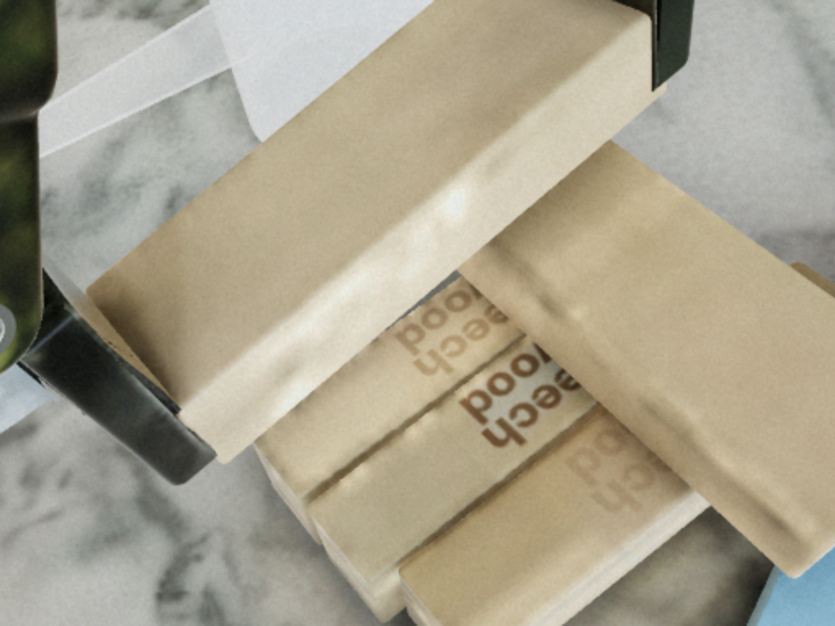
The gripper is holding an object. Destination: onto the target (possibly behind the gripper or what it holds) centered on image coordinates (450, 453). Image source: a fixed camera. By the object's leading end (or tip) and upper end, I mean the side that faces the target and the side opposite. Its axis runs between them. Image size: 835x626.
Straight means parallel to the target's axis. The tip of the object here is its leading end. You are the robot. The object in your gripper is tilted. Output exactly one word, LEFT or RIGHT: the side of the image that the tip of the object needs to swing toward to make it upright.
LEFT
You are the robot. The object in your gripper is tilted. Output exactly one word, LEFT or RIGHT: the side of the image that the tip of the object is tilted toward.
RIGHT
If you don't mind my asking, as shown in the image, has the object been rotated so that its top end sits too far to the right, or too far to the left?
Its top end sits 8° too far to the left.
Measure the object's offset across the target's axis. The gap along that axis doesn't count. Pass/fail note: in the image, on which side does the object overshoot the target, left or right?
Left
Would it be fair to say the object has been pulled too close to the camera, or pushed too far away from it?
pushed
